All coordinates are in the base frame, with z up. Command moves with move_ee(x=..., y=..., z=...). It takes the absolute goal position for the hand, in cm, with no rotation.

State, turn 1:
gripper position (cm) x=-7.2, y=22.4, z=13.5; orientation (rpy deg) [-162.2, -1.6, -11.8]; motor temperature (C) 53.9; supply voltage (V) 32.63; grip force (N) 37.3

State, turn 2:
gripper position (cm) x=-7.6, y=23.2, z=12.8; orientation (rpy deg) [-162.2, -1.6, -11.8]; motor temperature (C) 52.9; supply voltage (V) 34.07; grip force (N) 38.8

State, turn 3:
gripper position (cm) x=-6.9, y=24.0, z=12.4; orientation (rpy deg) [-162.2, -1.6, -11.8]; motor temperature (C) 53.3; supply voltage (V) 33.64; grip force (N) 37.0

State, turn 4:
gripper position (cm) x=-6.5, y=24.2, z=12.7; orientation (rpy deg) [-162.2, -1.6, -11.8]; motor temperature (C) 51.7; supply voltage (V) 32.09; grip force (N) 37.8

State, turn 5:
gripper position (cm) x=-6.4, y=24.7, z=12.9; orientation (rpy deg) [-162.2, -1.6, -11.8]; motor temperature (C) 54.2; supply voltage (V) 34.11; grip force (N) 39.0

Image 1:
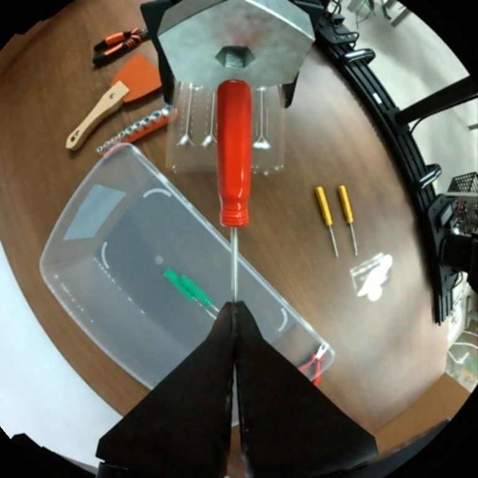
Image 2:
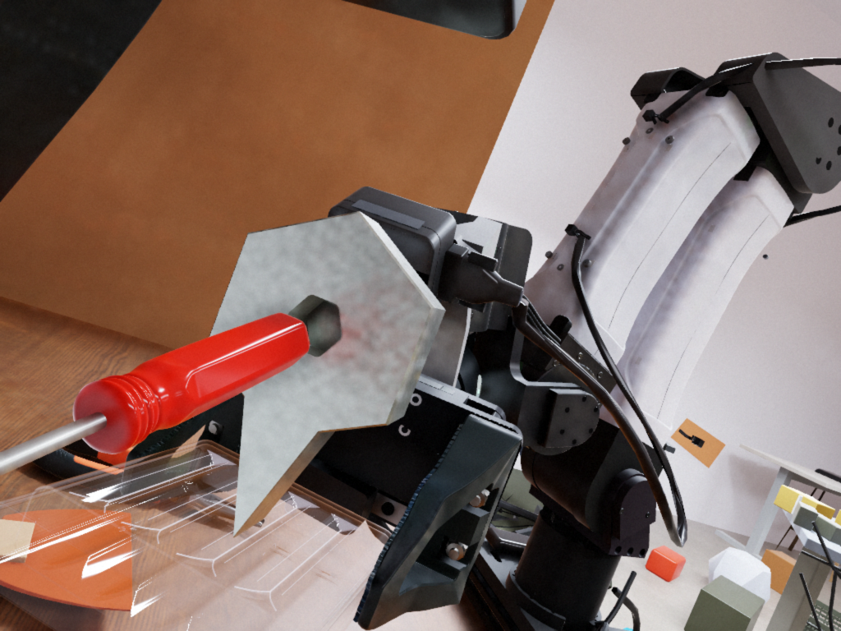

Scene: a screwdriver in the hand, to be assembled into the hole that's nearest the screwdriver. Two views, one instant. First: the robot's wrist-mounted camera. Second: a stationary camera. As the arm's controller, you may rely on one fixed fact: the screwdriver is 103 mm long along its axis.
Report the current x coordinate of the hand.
-6.4

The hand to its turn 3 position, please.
move_ee(x=-6.9, y=24.0, z=12.4)
